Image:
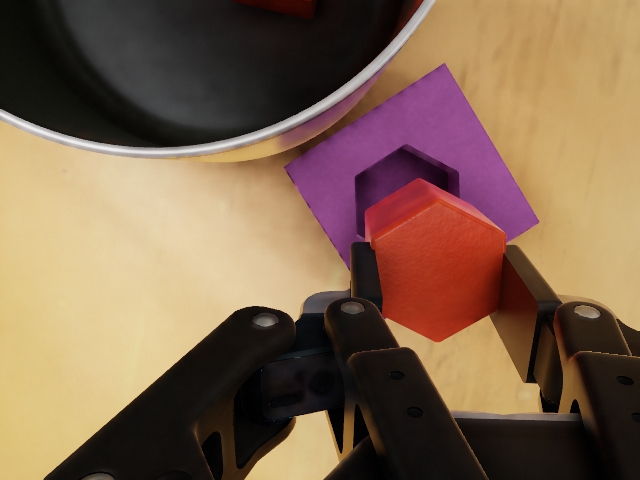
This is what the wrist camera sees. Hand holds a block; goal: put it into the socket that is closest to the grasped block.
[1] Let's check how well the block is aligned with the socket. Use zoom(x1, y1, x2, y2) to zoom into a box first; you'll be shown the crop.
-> zoom(300, 50, 600, 350)
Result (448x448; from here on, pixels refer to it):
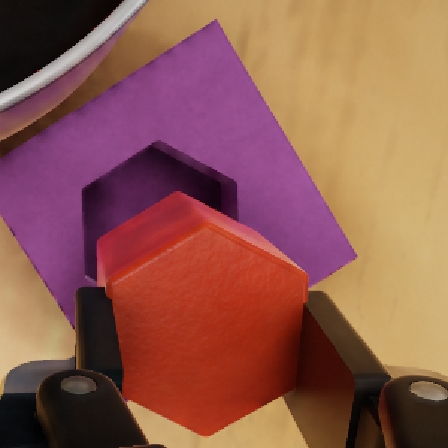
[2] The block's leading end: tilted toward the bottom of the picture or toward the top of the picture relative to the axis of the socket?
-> up
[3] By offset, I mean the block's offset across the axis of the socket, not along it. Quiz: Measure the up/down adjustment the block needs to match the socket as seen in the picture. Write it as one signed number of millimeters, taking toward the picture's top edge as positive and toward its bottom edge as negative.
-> +11.1 mm
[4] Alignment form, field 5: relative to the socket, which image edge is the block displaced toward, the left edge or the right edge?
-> Right edge
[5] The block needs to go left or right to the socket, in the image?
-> Left
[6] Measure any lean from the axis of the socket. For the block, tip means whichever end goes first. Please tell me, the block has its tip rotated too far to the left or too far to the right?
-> Too far to the right.
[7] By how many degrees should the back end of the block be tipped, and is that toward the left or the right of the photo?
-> 2°, toward the right.
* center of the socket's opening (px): (160, 230)
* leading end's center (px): (177, 280)
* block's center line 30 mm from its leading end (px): (198, 318)
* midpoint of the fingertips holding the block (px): (198, 331)
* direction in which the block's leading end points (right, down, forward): [0.03, -0.25, 0.97]
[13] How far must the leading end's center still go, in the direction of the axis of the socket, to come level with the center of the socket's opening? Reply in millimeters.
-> Can't tell exactly when looking along the axis: roughly 0 to 15 mm. A side view would help.
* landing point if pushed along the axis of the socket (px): (169, 276)
